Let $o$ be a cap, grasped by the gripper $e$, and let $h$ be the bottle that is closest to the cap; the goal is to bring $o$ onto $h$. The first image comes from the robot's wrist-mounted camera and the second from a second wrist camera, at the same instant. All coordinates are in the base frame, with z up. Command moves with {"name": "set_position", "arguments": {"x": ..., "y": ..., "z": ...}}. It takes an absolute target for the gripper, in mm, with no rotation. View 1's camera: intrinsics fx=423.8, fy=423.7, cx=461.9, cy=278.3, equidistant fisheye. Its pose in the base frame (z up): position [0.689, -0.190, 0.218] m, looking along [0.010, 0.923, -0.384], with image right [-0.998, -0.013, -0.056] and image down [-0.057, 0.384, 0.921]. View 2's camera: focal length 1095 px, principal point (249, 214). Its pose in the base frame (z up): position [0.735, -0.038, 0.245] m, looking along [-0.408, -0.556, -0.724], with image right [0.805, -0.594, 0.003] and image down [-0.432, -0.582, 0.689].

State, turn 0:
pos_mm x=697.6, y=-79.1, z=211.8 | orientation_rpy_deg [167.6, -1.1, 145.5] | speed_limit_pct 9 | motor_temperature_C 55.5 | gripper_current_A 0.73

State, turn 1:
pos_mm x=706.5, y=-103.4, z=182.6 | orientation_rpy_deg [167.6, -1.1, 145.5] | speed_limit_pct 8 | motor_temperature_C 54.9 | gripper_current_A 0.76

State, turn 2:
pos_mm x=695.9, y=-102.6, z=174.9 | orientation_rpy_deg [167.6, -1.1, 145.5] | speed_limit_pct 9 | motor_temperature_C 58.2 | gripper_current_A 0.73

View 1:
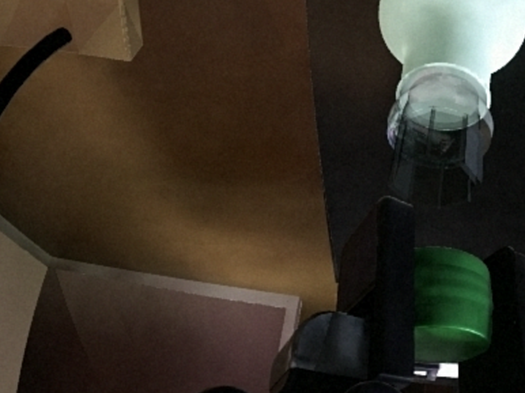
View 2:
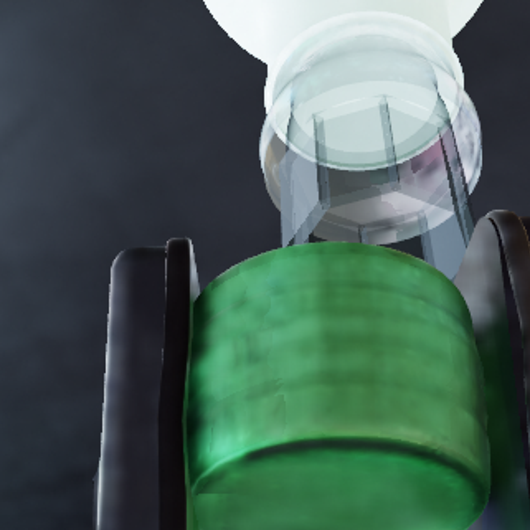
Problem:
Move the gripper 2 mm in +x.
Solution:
{"name": "set_position", "arguments": {"x": 697.9, "y": -102.6, "z": 174.9}}

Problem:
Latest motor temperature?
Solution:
58.2 C

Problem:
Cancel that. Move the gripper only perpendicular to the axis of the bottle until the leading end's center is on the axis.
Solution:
{"name": "set_position", "arguments": {"x": 696.7, "y": -113.9, "z": 174.9}}
